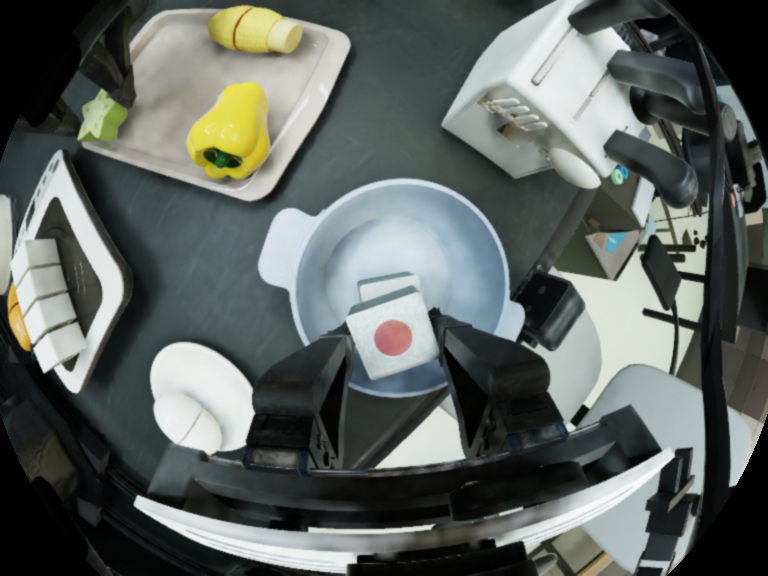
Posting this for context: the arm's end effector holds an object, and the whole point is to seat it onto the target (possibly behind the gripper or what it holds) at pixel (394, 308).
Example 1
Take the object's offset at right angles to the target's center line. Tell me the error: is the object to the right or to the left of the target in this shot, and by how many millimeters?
To the left, 4.6 millimeters
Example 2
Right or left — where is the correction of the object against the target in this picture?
Right
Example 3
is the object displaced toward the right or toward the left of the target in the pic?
toward the left
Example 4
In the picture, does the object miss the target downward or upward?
It misses downward in the picture.
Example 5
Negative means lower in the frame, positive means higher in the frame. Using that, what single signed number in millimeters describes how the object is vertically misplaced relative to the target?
-5.4 mm
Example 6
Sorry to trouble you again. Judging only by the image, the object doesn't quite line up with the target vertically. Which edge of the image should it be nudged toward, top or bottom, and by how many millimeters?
Top, 5.4 mm
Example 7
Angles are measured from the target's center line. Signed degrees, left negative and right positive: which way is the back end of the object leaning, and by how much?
-9°
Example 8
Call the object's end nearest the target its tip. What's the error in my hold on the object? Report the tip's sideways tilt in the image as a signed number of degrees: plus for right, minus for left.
9°
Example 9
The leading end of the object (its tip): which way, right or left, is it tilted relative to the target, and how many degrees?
Right, 9°
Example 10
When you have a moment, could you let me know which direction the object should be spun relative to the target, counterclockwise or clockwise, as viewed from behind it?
Clockwise
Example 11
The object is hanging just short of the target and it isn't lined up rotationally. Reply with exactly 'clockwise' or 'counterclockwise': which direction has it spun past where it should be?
counterclockwise
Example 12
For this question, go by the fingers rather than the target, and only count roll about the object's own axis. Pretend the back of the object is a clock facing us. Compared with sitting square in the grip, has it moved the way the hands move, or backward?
It has moved backward, 16°.
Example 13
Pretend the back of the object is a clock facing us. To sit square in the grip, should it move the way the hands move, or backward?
It should move the way the hands move, 16°.
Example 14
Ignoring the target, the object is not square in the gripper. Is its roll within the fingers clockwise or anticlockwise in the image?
Anticlockwise
